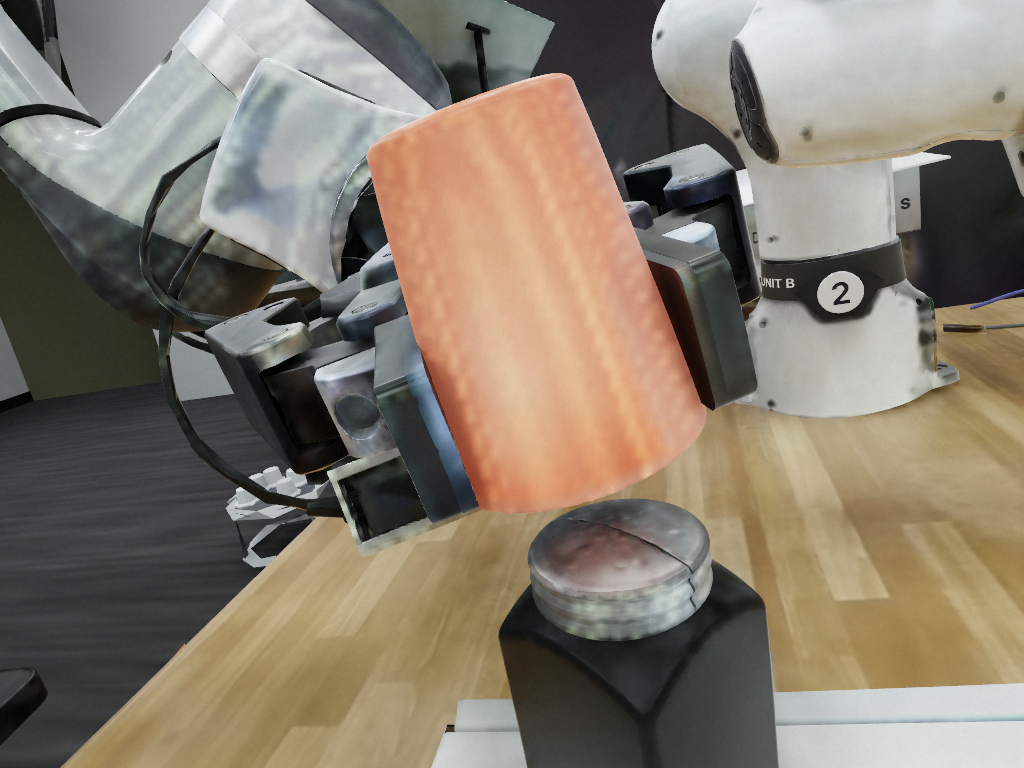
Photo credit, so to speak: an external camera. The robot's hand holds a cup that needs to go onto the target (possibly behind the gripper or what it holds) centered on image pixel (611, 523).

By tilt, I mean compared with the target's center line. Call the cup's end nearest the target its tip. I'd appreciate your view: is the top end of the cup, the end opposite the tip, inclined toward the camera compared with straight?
Yes
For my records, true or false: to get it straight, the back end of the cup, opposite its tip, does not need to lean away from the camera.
False
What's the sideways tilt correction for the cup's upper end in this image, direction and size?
Right, 8°
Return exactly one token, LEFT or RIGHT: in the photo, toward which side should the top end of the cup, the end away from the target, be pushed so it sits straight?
RIGHT
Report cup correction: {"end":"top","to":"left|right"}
{"end":"top","to":"right"}
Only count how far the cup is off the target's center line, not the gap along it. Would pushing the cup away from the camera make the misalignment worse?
No
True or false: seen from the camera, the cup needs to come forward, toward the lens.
False
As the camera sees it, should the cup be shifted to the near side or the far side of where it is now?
the far side
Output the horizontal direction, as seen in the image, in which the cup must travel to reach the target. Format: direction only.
right
